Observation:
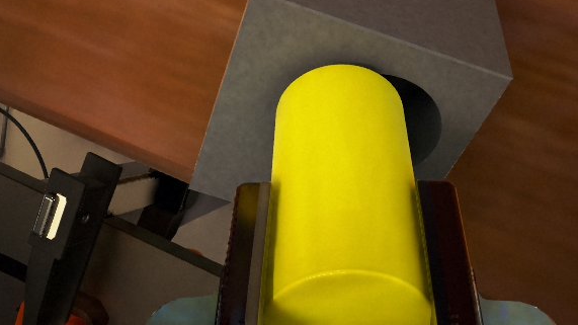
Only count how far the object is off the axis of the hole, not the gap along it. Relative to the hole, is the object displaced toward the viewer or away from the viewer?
Toward the viewer

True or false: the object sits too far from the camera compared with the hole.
False

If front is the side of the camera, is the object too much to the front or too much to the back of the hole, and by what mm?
Too much to the front, 6 mm.

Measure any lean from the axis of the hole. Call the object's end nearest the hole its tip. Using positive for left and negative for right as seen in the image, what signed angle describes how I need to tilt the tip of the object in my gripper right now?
-5°

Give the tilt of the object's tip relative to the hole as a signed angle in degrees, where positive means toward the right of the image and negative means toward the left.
-5°

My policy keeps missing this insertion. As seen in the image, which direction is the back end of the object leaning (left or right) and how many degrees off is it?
Right, 5 degrees

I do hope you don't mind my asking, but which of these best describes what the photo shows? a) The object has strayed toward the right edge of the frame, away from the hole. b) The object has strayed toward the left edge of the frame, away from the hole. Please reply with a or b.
b

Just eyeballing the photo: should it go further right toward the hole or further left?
It should go further right.
